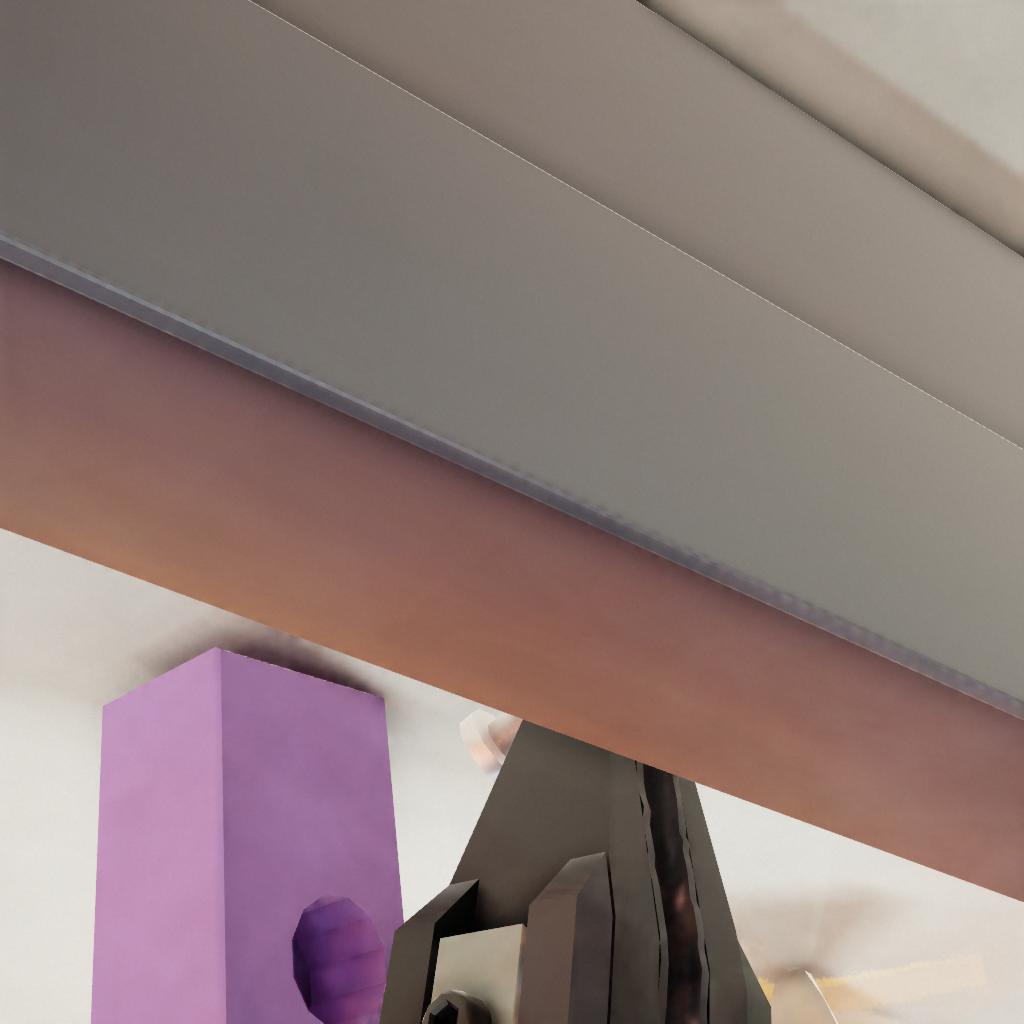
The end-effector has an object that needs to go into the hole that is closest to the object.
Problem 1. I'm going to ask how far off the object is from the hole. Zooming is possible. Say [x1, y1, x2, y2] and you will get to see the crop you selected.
[80, 424, 680, 1024]
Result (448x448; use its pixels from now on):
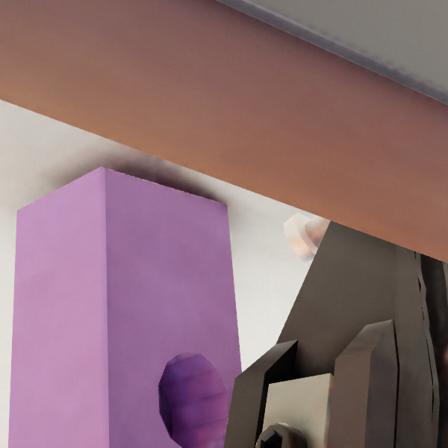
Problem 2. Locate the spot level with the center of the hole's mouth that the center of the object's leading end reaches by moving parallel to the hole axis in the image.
(162, 304)
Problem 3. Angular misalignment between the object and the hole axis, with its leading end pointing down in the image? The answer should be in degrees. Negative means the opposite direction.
18
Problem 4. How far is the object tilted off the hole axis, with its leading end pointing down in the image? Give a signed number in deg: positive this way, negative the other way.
18
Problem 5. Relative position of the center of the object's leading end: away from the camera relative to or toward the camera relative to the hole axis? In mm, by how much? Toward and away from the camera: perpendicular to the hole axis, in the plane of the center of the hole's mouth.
toward, 1.1 mm
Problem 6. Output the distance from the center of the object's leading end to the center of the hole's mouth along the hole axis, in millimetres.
30.7 mm
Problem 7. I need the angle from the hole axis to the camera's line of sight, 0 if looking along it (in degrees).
46°
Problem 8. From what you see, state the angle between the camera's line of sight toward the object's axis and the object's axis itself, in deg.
71°
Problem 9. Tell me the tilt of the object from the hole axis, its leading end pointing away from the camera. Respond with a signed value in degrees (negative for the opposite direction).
-13
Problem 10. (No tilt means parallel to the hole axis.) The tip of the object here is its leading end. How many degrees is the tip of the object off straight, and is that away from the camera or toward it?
13°, toward the camera
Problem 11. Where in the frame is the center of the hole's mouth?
(194, 401)
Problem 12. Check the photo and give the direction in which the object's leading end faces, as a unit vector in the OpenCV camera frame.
[-0.74, 0.65, 0.19]
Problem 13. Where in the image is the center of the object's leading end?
(306, 248)
